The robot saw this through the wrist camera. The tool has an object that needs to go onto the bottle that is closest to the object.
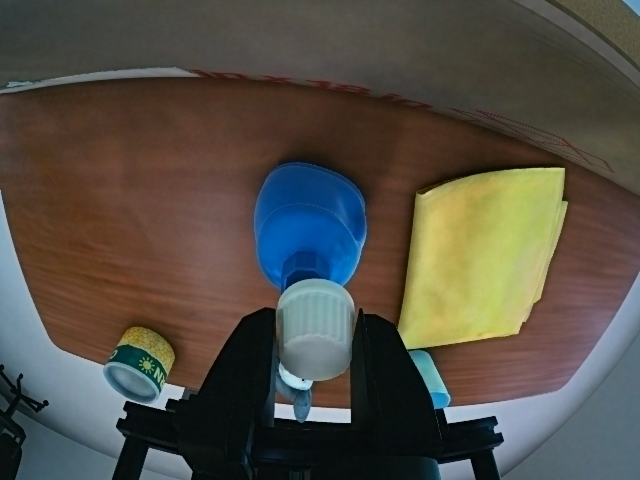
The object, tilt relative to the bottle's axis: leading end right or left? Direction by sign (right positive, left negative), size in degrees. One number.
0
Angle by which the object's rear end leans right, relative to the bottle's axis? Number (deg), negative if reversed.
0
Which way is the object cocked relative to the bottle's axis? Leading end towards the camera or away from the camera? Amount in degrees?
0 degrees
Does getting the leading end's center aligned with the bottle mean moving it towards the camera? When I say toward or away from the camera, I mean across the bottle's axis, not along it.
No
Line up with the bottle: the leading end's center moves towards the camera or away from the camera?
Away
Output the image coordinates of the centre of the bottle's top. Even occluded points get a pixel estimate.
(304, 288)
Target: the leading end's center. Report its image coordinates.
(315, 308)
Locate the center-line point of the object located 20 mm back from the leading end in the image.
(315, 351)
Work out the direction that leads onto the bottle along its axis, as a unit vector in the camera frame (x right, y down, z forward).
[0.00, -0.45, 0.89]
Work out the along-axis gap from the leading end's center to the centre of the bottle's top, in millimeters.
18.3 mm
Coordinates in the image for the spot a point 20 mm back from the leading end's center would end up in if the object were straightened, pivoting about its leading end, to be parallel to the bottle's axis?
(315, 351)
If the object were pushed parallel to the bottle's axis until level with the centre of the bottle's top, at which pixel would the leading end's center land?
(316, 278)
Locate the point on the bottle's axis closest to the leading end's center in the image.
(303, 318)
